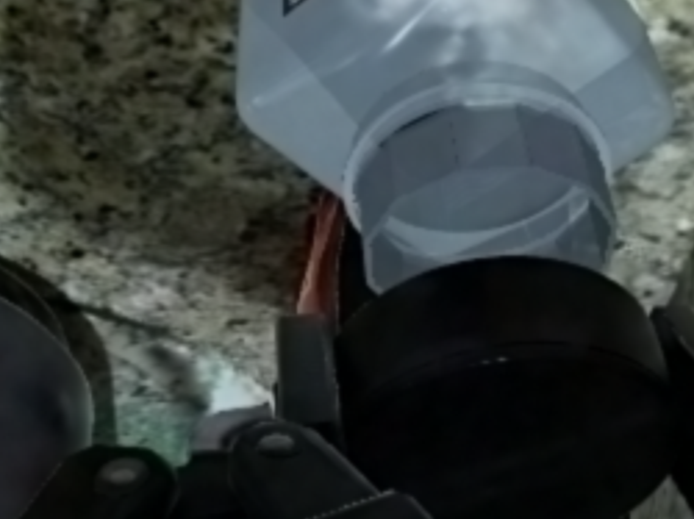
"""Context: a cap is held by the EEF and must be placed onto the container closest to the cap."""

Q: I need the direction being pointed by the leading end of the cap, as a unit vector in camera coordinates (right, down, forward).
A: [-0.04, -0.78, 0.62]
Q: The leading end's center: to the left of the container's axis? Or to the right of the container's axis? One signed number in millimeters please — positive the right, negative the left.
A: -3
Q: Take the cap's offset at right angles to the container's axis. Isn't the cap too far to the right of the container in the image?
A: No
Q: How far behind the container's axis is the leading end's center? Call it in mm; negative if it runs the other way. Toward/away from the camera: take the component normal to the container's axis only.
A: -13
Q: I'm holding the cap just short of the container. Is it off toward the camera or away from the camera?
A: It's off toward the camera.
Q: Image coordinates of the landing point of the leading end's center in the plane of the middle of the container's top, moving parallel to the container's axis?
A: x=468, y=214
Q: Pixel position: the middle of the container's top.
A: x=491, y=254
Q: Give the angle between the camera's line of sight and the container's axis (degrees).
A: 52 degrees
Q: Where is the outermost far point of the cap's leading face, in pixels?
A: x=506, y=465
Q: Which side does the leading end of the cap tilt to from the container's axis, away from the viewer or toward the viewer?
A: away
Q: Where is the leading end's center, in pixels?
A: x=491, y=374
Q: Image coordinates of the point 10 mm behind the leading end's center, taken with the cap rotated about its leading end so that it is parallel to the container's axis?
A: x=499, y=428
